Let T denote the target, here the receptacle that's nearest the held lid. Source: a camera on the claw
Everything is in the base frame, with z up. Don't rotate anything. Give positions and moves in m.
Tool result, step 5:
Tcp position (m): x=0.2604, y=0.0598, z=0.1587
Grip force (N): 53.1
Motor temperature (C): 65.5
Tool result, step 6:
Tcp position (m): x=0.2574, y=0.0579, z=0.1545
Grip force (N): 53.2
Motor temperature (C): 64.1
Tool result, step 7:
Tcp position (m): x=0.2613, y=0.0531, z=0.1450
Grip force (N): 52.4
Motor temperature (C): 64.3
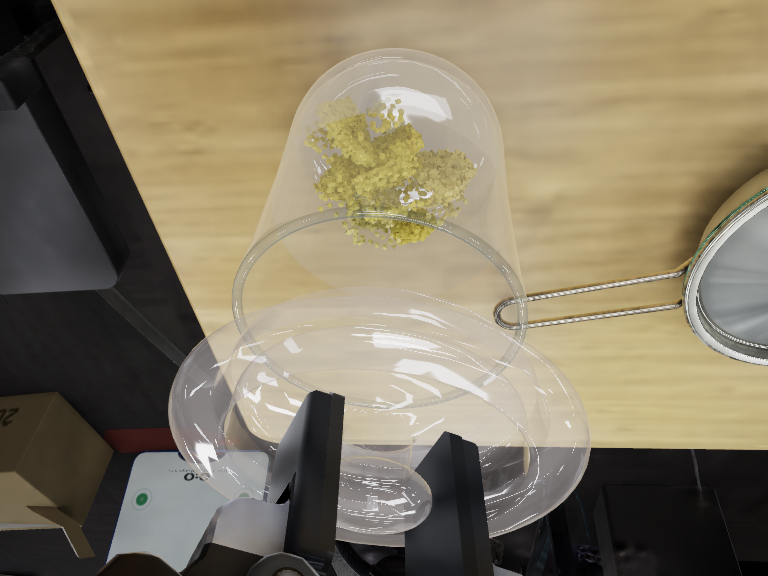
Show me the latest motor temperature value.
64.3 C
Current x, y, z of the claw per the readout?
x=0.2613, y=0.0531, z=0.1450
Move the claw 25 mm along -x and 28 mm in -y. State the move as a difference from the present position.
x=-0.0250, y=-0.0280, z=0.0000
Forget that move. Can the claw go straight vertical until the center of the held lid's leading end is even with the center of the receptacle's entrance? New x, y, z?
x=0.2613, y=0.0531, z=0.1093
